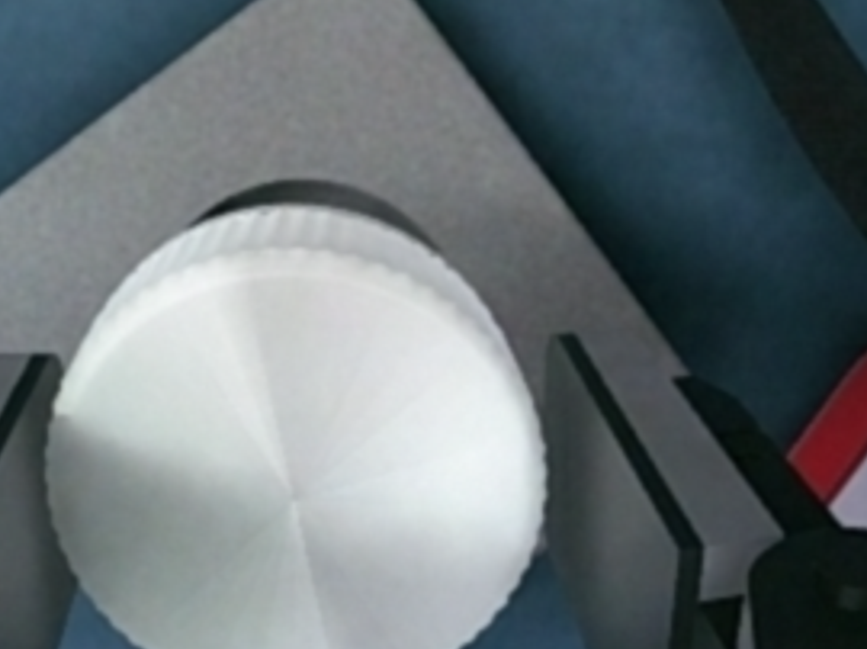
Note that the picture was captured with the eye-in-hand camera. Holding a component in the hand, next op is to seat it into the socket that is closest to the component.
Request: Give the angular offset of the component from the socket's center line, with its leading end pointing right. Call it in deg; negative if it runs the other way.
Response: -1
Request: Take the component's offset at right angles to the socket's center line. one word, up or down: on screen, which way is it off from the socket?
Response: up
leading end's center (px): (298, 418)
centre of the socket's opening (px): (306, 335)
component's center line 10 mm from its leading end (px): (298, 458)
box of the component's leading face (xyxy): [83, 203, 515, 607]
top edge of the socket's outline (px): (305, 178)
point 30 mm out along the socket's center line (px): (302, 406)
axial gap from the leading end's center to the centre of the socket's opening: 53.9 mm
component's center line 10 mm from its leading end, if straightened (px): (296, 457)
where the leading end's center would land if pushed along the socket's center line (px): (307, 285)
